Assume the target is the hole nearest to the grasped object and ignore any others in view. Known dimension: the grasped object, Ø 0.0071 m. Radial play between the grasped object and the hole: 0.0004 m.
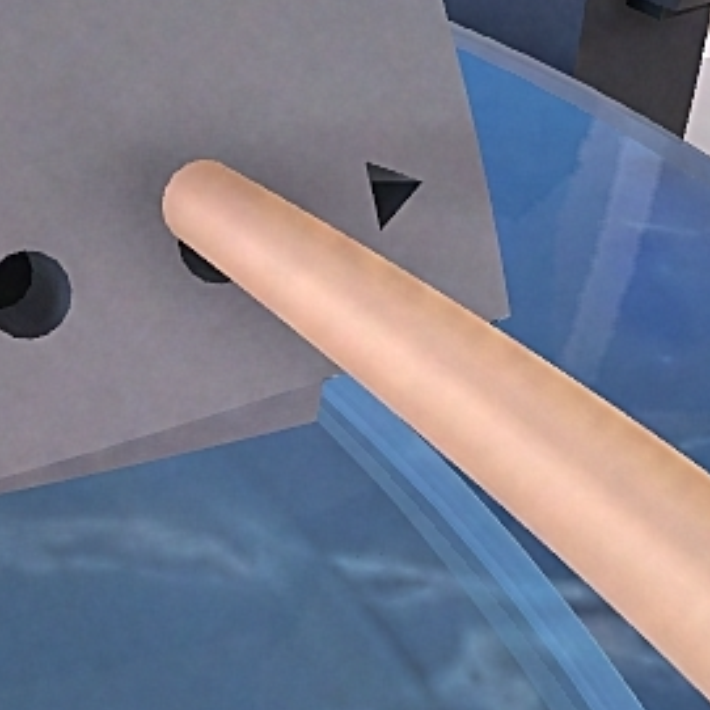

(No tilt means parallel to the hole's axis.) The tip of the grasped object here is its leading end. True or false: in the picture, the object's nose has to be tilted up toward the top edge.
False

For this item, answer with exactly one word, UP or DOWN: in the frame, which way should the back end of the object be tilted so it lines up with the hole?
UP

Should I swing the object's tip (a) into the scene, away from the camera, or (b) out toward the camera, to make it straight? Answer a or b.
a

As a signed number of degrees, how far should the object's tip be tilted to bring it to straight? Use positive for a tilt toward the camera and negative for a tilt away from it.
-7°

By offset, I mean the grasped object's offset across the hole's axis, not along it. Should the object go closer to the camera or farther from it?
Farther

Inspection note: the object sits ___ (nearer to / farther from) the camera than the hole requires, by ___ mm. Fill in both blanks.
Nearer to, 5.1 mm

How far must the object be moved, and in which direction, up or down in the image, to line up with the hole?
3.3 mm down
